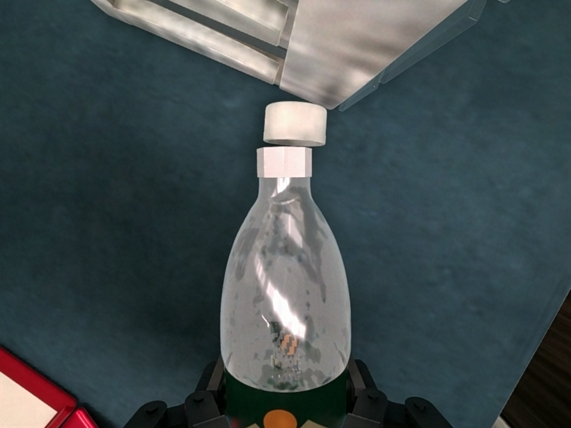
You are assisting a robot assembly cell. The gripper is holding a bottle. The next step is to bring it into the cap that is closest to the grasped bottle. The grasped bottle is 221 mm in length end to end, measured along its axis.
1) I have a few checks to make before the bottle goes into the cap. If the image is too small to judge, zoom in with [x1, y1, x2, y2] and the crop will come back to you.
[130, 100, 390, 360]
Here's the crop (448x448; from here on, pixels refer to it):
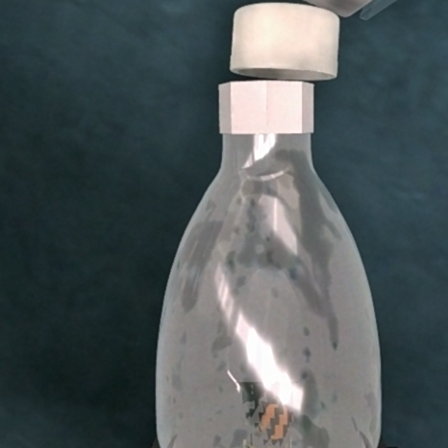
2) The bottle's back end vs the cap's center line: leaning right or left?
Right
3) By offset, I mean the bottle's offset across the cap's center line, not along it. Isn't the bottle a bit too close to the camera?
Yes
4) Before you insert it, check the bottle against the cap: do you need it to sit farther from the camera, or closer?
Farther
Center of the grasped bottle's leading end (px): [266, 84]
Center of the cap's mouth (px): [283, 74]
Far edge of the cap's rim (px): [282, 78]
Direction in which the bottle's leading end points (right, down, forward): [-0.01, -0.99, -0.14]
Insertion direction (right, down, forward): [0.06, -0.99, -0.12]
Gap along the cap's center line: 4.2 mm
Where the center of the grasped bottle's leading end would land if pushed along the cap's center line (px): [267, 69]
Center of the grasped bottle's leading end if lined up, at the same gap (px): [282, 88]
